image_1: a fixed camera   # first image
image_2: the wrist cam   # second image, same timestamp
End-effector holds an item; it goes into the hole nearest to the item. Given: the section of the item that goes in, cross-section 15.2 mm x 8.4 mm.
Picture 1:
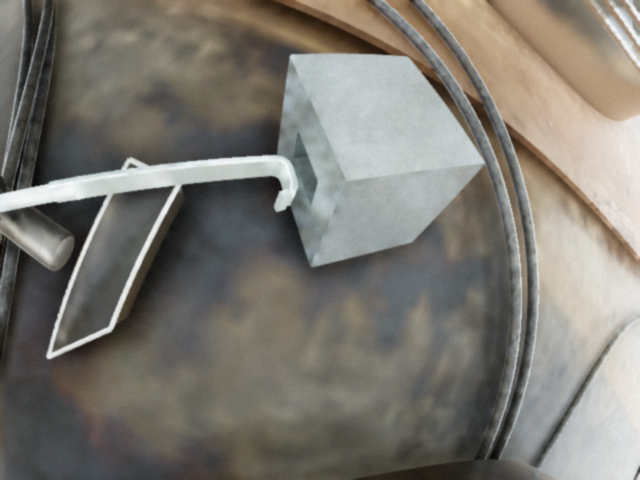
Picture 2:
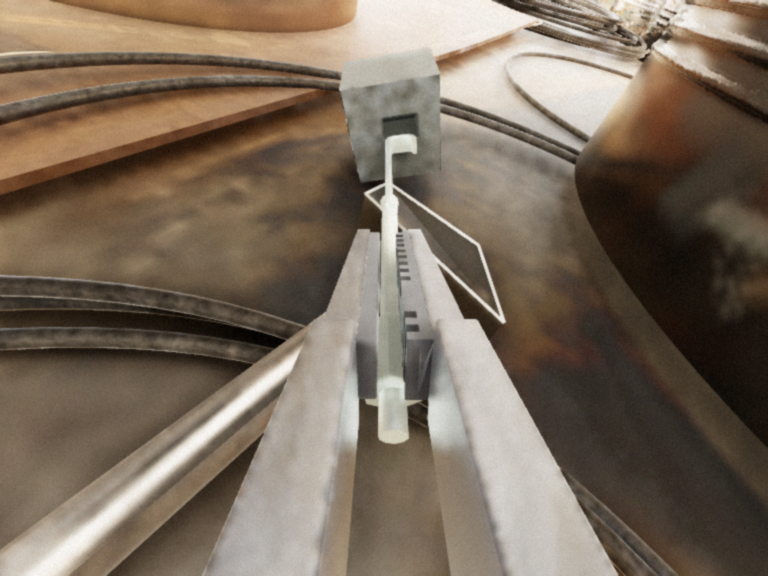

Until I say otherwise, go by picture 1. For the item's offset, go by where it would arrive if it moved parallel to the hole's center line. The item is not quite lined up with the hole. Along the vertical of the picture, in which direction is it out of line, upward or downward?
Downward
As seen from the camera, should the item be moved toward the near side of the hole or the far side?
near
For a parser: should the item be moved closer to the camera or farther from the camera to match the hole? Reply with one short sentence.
It should be moved closer to the camera.
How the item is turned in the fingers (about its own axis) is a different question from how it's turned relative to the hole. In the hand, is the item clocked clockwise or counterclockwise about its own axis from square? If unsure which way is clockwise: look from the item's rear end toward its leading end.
counterclockwise
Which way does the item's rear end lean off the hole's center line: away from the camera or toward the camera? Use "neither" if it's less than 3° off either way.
toward
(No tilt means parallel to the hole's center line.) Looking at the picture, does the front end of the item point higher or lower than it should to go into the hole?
lower
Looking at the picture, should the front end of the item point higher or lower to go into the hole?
higher
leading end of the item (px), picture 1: [292, 181]
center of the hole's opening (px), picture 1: [304, 167]
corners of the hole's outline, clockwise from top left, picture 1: [298, 130], [318, 182], [310, 206], [293, 156]
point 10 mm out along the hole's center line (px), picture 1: [269, 173]
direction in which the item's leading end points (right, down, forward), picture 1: [0.90, -0.14, 0.41]
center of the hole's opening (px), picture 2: [400, 127]
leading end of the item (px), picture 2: [400, 143]
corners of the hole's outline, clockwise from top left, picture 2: [379, 118], [418, 112], [419, 136], [383, 142]
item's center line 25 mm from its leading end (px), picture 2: [402, 161]
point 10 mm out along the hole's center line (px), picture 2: [401, 136]
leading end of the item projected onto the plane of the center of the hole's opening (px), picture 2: [400, 140]
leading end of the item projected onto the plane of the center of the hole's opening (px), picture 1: [300, 180]
